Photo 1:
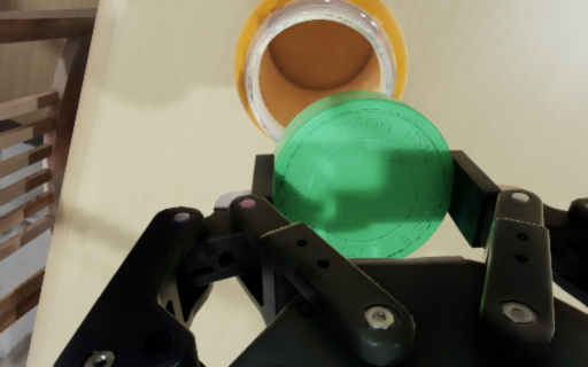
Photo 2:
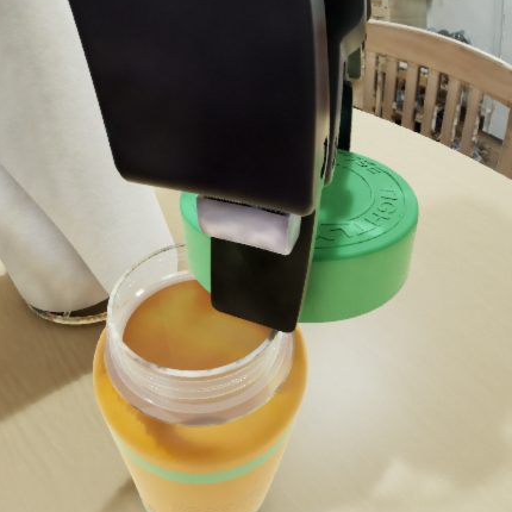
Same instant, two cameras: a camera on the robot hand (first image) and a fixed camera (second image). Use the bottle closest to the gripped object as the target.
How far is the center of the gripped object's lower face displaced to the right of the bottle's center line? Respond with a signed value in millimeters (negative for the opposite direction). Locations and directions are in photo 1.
11.3
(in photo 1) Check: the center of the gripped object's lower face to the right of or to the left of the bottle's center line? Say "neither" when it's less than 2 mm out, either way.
right
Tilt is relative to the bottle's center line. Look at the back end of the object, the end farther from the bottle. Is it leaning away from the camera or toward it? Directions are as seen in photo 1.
Toward it
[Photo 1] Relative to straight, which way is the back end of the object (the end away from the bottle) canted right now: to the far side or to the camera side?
Camera side
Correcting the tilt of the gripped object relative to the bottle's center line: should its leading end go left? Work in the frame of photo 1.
no
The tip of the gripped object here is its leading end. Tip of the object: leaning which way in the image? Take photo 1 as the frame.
Left
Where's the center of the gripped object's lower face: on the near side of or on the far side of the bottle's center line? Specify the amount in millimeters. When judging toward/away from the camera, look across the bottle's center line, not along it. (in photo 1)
far side, 31.9 mm
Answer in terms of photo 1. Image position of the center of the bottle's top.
(318,91)
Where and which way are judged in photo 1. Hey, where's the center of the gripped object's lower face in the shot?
(354,175)
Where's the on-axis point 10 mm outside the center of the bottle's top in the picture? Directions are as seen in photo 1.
(318,97)
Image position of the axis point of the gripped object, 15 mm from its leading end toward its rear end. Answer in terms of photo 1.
(361,189)
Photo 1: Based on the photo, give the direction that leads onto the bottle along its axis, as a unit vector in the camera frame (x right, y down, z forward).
[0.06, -0.44, 0.89]
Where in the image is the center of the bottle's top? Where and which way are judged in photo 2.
(195,298)
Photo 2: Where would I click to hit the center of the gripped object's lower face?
(299,242)
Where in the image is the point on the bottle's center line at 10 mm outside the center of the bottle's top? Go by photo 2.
(193,277)
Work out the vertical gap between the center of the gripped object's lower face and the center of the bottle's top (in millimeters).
21.0 mm
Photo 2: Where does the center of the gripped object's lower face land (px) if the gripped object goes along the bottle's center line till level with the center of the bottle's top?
(293,291)
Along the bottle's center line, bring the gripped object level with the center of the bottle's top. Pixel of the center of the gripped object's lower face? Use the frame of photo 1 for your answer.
(350,156)
